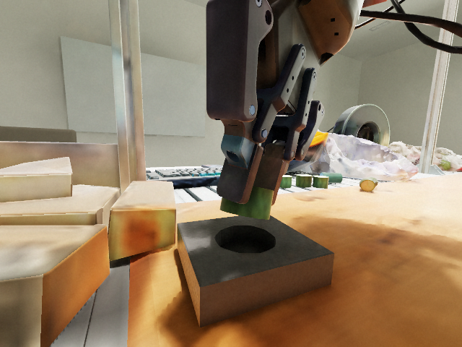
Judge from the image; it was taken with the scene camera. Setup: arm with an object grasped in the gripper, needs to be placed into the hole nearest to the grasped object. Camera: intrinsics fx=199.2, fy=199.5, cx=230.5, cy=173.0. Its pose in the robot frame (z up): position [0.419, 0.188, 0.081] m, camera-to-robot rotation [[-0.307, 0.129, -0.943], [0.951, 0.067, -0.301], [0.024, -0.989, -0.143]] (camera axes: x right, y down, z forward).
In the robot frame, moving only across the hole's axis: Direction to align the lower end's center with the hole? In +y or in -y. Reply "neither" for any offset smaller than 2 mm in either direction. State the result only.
+y

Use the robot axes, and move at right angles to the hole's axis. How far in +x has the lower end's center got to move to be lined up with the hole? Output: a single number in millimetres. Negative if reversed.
12.0

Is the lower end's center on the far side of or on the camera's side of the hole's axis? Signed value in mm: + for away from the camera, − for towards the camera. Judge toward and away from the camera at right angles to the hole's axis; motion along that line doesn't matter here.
12.5

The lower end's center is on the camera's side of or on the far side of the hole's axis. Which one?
far side

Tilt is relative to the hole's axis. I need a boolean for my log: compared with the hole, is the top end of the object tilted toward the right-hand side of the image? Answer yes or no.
yes

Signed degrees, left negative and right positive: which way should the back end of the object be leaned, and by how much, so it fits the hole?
-8°

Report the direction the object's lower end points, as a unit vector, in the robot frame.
[0.27, -0.07, -0.96]

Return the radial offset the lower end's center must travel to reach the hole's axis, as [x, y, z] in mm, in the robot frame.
[12.0, 3.9, 0.0]

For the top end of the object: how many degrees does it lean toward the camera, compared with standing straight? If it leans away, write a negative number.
-14°

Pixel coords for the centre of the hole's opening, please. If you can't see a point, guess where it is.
(245, 237)

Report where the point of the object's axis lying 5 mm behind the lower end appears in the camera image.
(245, 206)

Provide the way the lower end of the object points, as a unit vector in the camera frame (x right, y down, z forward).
[-0.18, 0.98, -0.10]

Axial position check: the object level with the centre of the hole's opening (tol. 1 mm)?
no

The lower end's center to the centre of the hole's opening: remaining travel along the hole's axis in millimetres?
11.8 mm

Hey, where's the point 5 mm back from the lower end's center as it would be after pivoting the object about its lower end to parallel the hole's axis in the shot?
(244, 207)

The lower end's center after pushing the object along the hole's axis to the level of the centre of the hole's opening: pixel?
(244, 229)

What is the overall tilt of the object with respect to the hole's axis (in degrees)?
16 degrees
